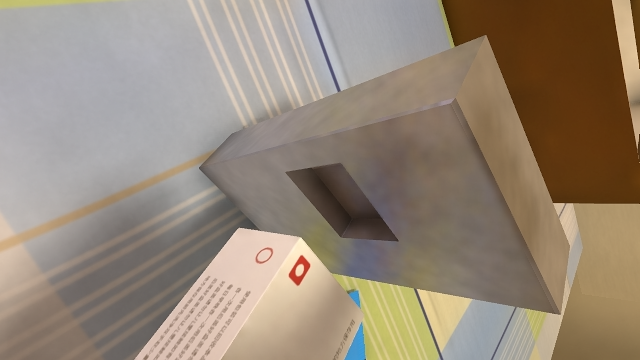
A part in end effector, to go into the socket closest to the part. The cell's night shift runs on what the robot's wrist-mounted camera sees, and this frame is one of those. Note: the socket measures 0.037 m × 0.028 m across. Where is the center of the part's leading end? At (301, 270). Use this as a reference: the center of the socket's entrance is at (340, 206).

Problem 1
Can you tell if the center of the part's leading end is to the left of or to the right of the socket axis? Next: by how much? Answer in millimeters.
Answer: 0.1 mm right
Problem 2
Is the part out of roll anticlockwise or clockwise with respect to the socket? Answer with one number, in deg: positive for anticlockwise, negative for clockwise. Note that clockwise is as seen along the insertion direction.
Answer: -6
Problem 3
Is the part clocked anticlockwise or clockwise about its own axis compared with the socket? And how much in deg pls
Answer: 6° clockwise
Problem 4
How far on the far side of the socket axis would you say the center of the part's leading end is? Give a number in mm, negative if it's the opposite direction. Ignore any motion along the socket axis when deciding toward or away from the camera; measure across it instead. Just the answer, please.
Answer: -5.2
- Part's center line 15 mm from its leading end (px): (273, 317)
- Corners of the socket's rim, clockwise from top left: (284, 171), (340, 162), (399, 241), (340, 237)
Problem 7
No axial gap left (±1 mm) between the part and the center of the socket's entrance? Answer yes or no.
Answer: No
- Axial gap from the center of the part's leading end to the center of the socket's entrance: 27.9 mm
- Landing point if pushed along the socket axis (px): (345, 199)
